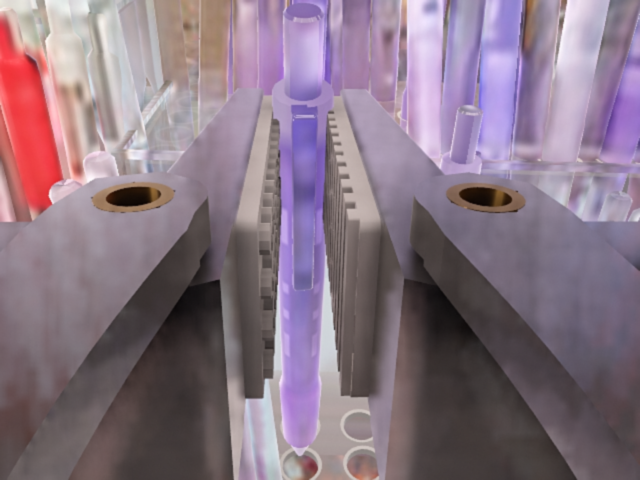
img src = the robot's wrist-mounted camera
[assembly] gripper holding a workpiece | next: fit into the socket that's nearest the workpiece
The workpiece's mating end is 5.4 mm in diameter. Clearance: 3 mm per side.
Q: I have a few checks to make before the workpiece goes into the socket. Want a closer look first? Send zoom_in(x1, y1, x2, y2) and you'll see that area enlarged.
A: zoom_in(230, 340, 370, 480)
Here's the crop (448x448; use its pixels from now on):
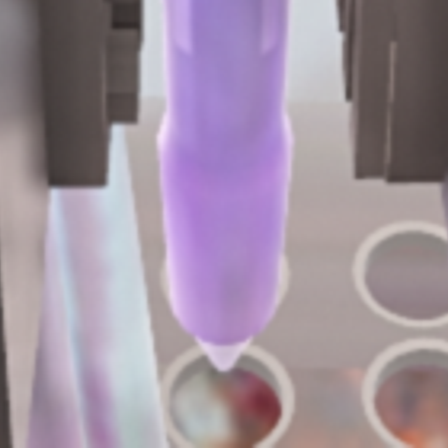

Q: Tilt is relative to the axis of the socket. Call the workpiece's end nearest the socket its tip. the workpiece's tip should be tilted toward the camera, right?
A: yes

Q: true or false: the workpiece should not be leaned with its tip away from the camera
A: true

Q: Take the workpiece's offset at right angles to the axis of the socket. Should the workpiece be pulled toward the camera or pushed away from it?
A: pulled

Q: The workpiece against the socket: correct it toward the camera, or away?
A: toward the camera
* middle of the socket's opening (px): (225, 399)
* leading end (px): (223, 365)
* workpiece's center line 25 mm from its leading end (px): (224, 247)
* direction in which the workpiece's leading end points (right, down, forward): [-0.03, 0.70, 0.71]
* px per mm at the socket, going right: 10.0
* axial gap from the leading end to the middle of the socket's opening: 1 mm
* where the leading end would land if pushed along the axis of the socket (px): (223, 371)
